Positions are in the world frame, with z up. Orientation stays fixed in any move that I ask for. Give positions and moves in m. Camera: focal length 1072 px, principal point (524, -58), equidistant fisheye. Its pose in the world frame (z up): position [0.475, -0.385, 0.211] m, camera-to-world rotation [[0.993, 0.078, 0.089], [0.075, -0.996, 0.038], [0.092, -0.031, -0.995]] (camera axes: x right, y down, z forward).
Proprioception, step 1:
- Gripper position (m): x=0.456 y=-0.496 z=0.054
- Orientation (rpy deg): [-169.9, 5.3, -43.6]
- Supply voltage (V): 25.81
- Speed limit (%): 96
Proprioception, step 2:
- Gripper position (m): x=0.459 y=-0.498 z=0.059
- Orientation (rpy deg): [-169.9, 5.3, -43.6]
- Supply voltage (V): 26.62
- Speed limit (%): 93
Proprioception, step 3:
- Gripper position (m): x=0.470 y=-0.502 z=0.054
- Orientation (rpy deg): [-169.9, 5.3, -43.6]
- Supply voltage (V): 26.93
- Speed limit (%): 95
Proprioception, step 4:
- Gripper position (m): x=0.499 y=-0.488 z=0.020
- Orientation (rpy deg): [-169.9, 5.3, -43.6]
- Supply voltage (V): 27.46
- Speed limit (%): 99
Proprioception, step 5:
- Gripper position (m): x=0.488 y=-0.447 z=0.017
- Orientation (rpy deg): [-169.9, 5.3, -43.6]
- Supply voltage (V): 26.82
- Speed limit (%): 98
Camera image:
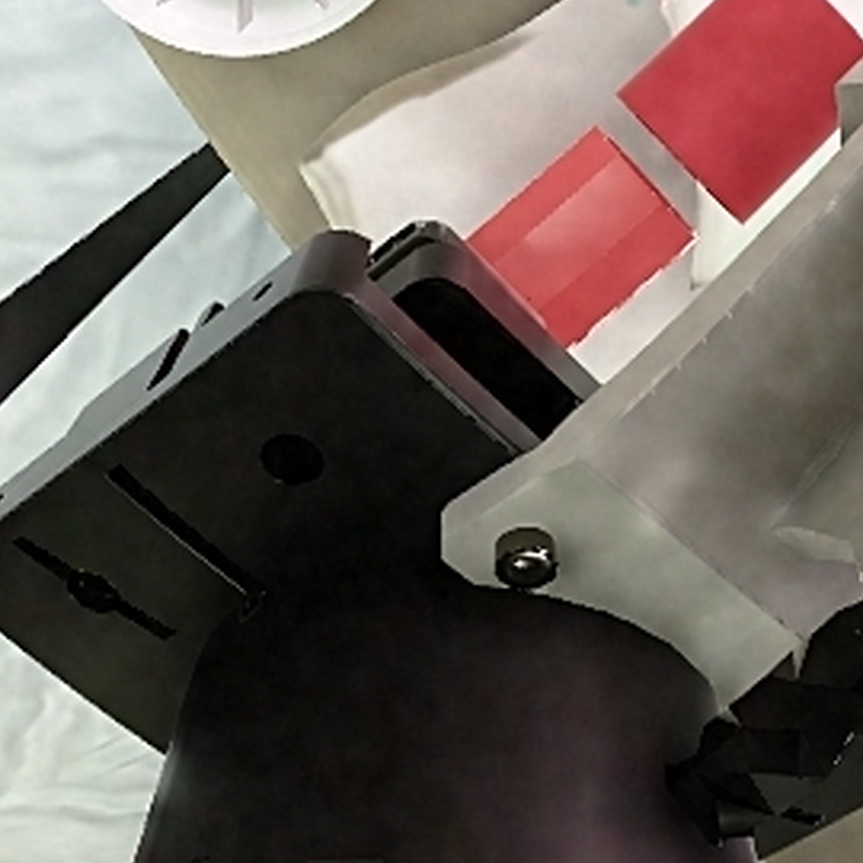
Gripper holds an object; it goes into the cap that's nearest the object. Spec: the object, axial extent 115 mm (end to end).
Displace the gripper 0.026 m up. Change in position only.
x=0.000 y=0.000 z=0.026

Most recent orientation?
[-169.9, 5.3, -43.6]
